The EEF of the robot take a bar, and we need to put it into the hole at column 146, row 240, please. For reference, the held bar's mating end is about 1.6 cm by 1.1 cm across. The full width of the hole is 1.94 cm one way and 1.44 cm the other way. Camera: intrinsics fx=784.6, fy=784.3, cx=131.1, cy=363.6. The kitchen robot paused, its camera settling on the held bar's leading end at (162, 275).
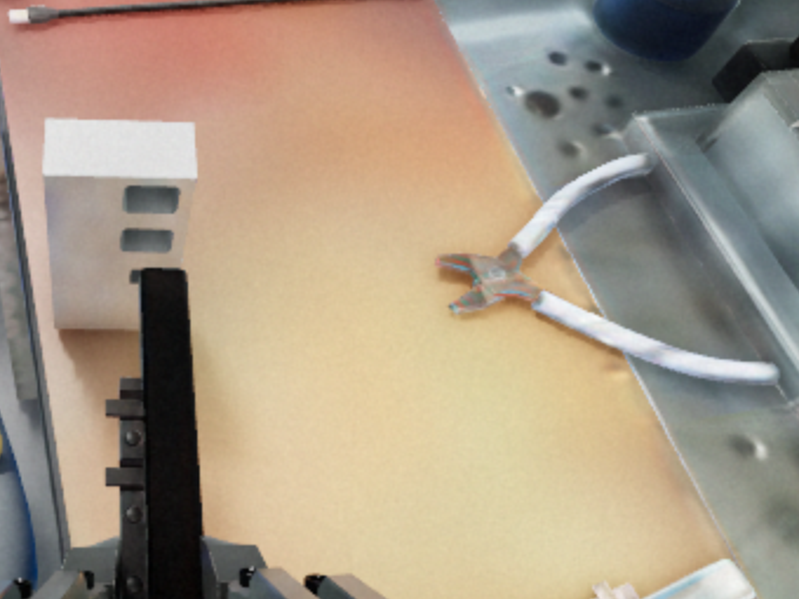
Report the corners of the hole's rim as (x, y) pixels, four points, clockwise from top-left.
(121, 228), (174, 229), (170, 253), (119, 252)

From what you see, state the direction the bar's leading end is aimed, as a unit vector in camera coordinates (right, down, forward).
[-0.01, -0.85, 0.52]

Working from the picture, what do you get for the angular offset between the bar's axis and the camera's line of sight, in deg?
52

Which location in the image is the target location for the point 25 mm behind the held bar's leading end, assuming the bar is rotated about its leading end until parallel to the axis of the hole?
(164, 337)

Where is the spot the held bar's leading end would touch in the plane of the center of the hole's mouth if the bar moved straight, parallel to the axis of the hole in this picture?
(160, 222)

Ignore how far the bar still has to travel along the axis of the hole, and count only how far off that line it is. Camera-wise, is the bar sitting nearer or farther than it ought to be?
nearer

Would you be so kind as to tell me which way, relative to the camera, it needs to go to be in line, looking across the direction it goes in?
Away from the camera

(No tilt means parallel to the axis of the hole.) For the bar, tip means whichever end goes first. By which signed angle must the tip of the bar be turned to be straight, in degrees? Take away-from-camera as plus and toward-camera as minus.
-3°

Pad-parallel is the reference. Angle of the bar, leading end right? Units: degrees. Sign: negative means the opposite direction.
0

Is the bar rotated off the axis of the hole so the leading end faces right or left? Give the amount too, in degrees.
0°

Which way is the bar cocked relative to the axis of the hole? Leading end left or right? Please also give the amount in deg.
0°
